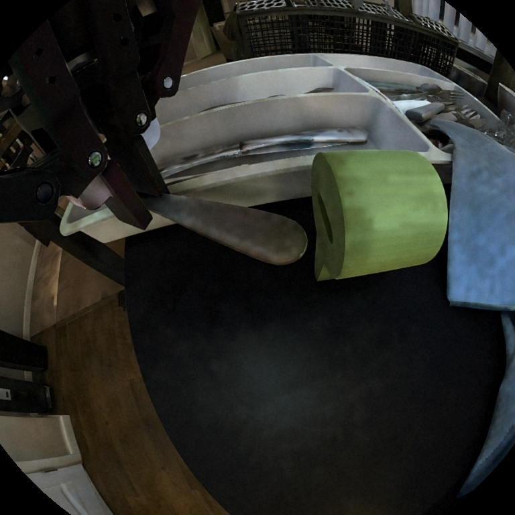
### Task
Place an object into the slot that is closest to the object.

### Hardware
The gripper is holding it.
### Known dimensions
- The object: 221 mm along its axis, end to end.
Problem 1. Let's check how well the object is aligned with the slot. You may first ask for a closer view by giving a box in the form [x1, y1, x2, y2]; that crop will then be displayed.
[160, 170, 380, 390]
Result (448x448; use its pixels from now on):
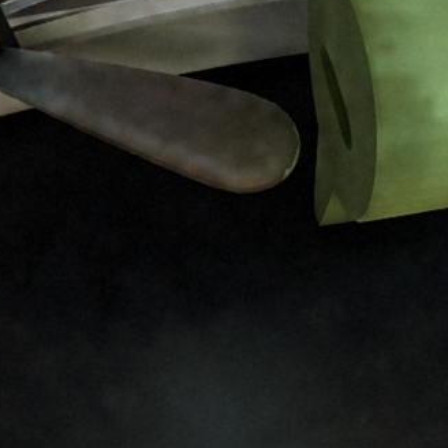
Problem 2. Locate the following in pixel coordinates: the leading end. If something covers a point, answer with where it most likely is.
(297, 159)
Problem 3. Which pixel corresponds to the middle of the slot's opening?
(335, 93)
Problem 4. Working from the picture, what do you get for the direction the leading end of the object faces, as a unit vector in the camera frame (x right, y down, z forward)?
[0.93, 0.32, -0.19]
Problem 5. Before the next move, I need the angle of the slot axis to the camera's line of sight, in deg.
77°
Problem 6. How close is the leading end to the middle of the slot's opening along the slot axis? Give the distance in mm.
8.2 mm
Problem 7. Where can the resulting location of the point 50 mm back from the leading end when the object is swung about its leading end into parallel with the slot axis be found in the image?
(40, 195)
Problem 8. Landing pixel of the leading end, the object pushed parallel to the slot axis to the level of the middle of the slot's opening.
(341, 153)
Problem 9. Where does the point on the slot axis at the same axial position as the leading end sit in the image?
(290, 99)
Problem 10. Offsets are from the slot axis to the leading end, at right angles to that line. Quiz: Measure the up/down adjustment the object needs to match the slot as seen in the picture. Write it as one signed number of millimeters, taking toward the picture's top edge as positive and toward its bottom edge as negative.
+10.8 mm
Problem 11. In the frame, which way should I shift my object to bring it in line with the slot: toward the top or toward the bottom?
top
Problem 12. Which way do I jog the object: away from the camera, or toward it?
toward
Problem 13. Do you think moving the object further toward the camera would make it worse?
No
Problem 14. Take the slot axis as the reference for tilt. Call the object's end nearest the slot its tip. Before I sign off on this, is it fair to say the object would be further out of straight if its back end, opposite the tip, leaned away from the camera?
Yes
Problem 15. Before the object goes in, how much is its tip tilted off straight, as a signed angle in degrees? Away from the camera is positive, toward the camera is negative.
-9°
